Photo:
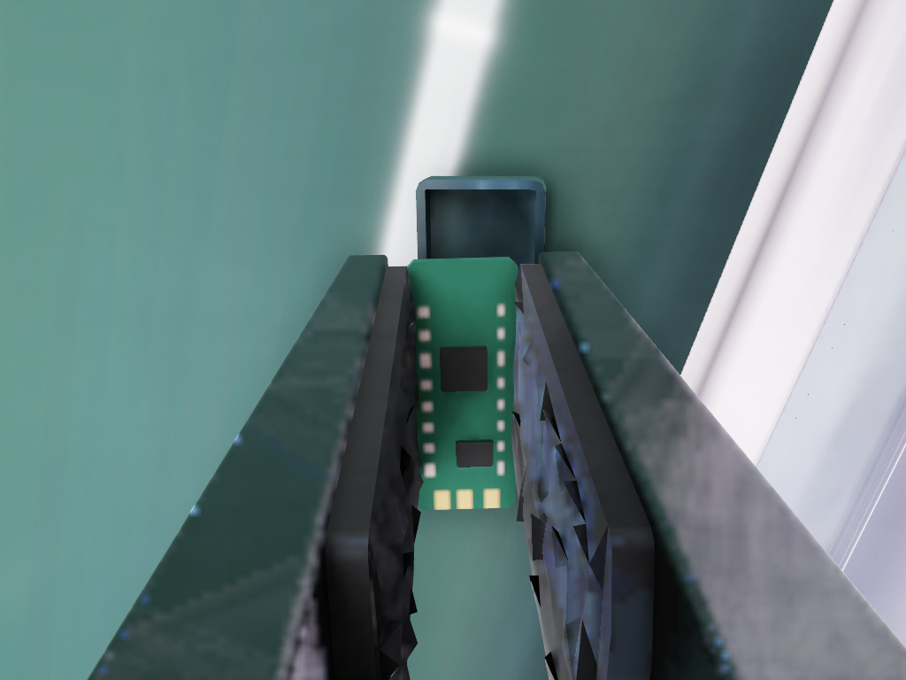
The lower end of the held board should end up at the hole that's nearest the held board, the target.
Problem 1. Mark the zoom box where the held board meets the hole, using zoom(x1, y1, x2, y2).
zoom(240, 160, 710, 630)
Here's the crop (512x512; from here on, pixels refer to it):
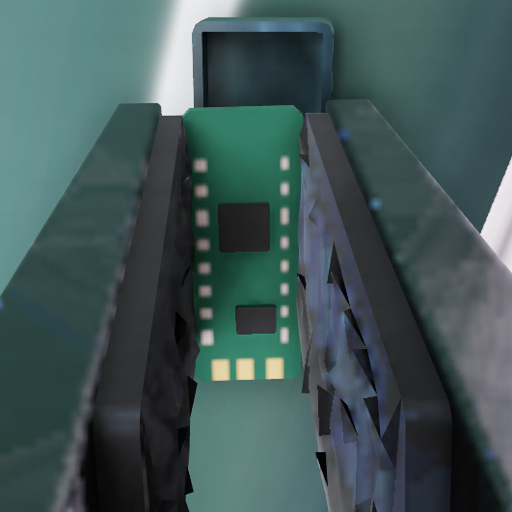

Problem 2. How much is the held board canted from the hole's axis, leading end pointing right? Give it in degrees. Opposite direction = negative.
-10

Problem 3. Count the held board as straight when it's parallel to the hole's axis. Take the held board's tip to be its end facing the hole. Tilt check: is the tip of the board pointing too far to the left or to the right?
left

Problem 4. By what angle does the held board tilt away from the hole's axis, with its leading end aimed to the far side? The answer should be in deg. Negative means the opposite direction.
0

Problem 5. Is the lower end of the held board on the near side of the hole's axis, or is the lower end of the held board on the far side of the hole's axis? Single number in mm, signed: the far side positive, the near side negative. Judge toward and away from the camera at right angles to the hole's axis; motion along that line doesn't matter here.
+3.3

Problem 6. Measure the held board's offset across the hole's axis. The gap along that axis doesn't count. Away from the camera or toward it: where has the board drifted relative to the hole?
Away from it
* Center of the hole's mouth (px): x=261, y=170
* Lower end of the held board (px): x=244, y=248
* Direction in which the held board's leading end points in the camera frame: [-0.01, -0.38, 0.93]
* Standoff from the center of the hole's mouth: 14.8 mm
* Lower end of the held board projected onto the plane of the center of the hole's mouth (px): x=261, y=199
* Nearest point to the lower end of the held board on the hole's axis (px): x=244, y=215
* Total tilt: 10 degrees
